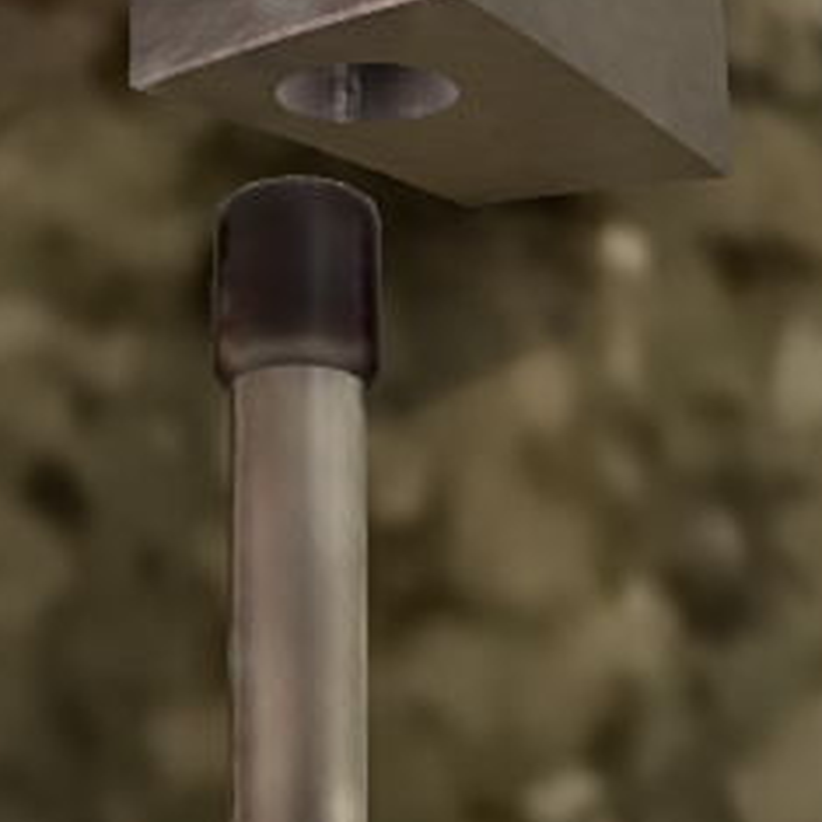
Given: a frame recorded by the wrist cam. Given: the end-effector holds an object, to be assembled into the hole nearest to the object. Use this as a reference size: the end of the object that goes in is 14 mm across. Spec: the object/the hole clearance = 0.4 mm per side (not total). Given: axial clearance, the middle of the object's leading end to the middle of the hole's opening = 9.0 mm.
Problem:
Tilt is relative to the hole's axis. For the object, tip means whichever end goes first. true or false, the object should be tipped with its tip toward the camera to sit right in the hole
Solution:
true
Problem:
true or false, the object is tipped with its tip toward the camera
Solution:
false
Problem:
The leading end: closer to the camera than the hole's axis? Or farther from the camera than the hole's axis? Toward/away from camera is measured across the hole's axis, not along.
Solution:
farther
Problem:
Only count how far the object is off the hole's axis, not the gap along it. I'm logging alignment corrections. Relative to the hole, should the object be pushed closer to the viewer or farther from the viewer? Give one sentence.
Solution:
It should be pushed closer to the viewer.
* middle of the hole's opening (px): (366, 94)
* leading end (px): (296, 208)
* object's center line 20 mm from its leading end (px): (297, 419)
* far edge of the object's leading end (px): (299, 241)
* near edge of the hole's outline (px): (369, 62)
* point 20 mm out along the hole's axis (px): (370, 316)
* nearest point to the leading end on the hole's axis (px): (368, 191)
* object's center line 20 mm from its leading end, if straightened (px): (299, 428)
